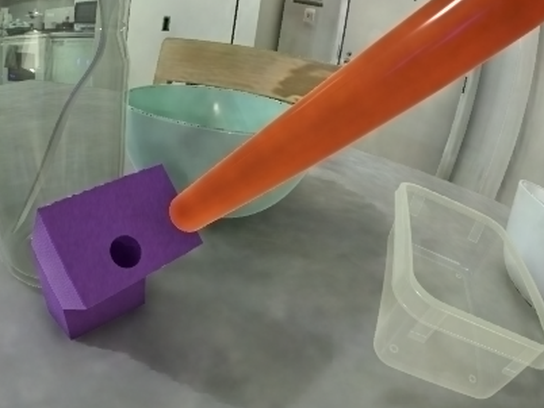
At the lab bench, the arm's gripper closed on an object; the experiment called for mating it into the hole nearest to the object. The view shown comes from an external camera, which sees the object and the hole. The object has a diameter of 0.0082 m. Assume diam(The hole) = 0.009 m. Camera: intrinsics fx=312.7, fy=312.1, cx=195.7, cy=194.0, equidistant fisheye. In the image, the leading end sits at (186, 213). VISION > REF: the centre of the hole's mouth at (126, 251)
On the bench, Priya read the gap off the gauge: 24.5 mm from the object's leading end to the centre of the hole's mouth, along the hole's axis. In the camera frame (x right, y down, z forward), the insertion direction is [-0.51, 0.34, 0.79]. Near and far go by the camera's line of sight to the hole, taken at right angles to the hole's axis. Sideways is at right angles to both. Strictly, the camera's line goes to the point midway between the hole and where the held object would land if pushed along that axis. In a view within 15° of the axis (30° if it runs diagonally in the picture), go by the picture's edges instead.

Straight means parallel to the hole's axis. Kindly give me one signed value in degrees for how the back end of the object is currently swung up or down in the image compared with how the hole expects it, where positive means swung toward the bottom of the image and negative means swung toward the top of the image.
-1.7°

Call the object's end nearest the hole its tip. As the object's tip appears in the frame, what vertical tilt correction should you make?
Tip tilted up
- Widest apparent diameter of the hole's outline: 34 px
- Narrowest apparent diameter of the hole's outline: 31 px

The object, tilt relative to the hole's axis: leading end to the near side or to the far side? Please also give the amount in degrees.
0.0°

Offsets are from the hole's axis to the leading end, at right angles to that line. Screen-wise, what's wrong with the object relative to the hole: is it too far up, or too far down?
It's too far up on the screen.

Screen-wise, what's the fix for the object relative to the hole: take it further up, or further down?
Take it further down on the screen.
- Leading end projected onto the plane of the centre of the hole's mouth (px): (143, 238)
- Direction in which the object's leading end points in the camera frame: [-0.50, 0.36, 0.79]
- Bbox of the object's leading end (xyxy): [168, 195, 203, 232]

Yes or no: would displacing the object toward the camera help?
Yes

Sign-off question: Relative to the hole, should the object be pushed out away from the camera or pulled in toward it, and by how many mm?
In toward the camera, 6.4 mm
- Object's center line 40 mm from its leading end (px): (343, 109)
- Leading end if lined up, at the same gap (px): (165, 229)
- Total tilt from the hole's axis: 1.7°
